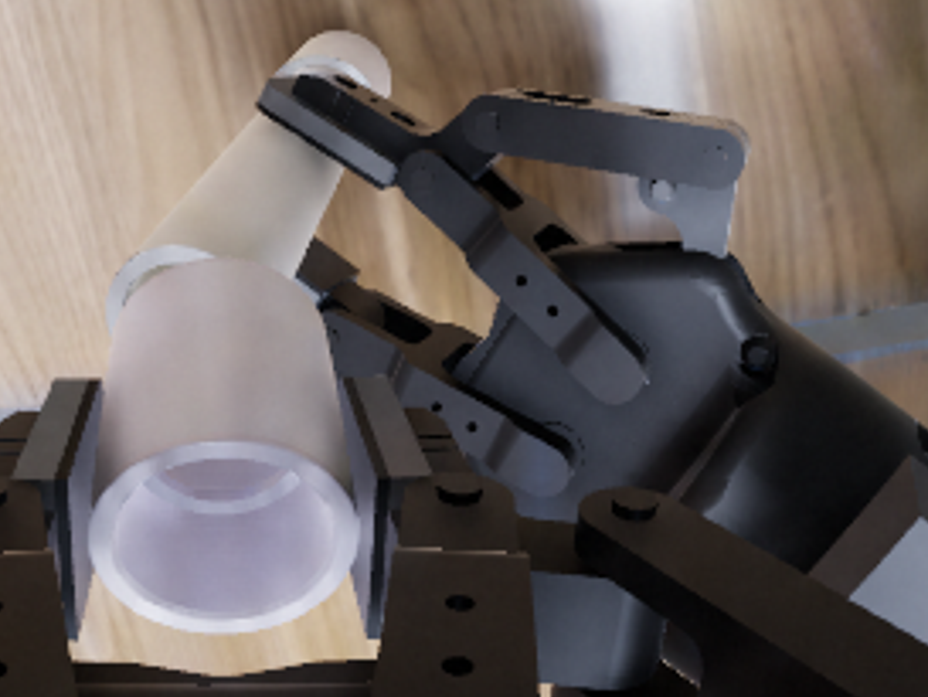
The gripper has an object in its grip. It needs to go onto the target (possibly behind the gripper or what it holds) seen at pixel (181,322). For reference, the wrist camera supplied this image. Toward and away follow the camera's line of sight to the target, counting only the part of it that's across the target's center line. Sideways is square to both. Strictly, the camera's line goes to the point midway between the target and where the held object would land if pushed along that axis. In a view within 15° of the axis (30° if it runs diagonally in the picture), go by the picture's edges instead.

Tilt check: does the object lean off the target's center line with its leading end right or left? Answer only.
Left
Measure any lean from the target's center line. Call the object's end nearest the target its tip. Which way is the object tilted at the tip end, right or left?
Left
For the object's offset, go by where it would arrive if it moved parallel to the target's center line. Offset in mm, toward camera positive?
4 mm
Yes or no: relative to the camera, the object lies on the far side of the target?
No
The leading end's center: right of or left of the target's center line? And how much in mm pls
8 mm right
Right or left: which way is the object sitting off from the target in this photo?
right
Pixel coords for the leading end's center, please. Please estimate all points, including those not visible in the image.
(219, 350)
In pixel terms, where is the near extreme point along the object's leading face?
(271, 266)
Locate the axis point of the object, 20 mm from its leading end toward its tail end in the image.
(221, 429)
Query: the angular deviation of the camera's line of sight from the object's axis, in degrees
34
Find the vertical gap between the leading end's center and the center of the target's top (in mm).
9
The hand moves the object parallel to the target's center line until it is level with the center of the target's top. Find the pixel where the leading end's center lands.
(232, 326)
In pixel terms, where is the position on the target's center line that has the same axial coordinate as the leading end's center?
(165, 345)
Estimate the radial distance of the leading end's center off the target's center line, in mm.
9
